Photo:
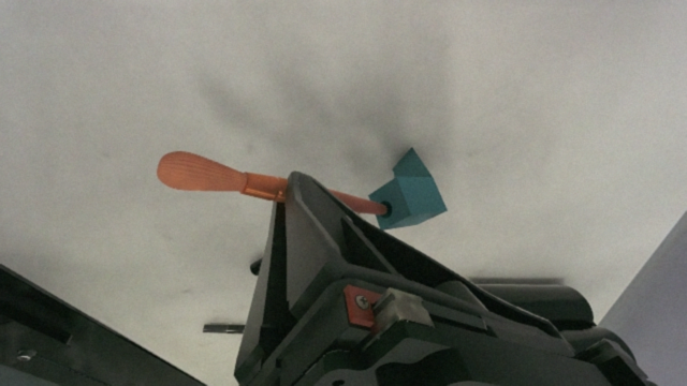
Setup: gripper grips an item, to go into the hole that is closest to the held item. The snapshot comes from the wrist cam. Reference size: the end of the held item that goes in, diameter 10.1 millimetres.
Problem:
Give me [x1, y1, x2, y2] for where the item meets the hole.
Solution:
[320, 140, 430, 250]
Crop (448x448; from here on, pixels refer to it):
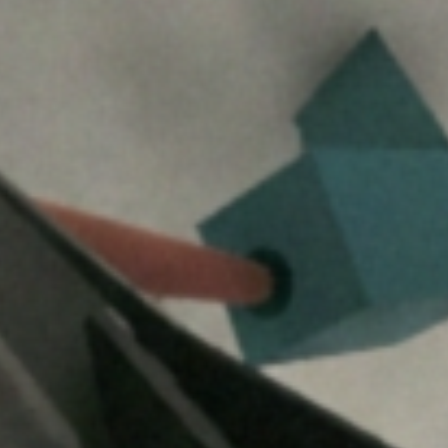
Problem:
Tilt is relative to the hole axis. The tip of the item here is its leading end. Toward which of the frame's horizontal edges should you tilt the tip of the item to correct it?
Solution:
Toward the top edge
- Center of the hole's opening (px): (264, 283)
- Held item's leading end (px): (260, 285)
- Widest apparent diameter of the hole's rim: 74 px
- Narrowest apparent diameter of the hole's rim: 55 px
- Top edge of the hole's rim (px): (261, 246)
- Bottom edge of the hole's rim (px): (268, 320)
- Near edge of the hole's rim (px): (293, 280)
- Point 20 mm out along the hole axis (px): (174, 291)
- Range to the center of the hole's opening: 18.3 cm
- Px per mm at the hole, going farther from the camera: 4.8
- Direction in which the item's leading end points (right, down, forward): [0.74, 0.17, 0.65]
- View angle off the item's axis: 40°
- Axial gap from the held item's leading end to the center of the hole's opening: 0.08 cm
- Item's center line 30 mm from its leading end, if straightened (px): (118, 298)
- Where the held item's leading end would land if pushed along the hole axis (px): (264, 285)
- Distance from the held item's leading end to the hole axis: 0.03 cm
